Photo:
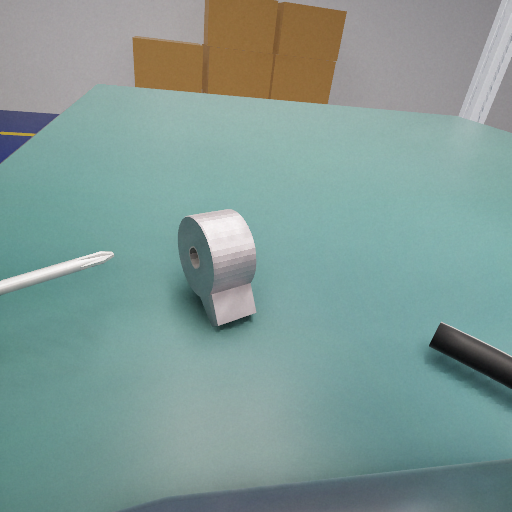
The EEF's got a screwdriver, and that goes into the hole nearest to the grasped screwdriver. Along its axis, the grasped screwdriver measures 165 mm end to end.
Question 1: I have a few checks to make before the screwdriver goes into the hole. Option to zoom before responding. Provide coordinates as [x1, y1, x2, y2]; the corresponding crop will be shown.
[40, 130, 270, 360]
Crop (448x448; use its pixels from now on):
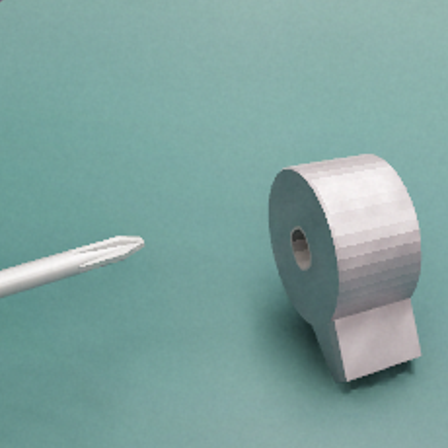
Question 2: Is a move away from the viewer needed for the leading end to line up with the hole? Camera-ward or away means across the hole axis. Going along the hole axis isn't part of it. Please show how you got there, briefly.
Leading end at (143, 241), hole at (300, 248)
Gap along the axis ≈ 30.4 mm
Pushed straight in, it lands at (304, 209)
Its miss has a component of 12.4 px toward the viewer
Scale that way ≈ 1.95 px/mm
Offset = 12.4 / 1.95 = 6.4 mm
Answer: yes
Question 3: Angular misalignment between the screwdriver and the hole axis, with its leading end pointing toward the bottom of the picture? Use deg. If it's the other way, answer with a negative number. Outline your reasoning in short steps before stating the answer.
Leading end at (143, 241)
20 mm back along its center line: (15, 280)
If it were straight, that would be at (12, 267)
The difference has a component of 12.8 px toward the bottom of the picture
At about 6.34 px/mm, that's 12.8 / 6.34 = 2.0 mm
Its rear end leans asin(2.0 / 20) = 6° that way, so its leading end points toward the top of the picture
Answer: -6
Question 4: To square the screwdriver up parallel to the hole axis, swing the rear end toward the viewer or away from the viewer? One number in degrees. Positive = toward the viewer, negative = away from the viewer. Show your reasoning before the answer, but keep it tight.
If it were straight, the screwdriver would be seen about 79° from end-on
It's seen about 83° from end-on
Its rear end leans 83 - 79 = 4° away from the viewer, so its leading end points toward the viewer
Answer: 4
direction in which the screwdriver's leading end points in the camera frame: [0.83, -0.31, 0.46]
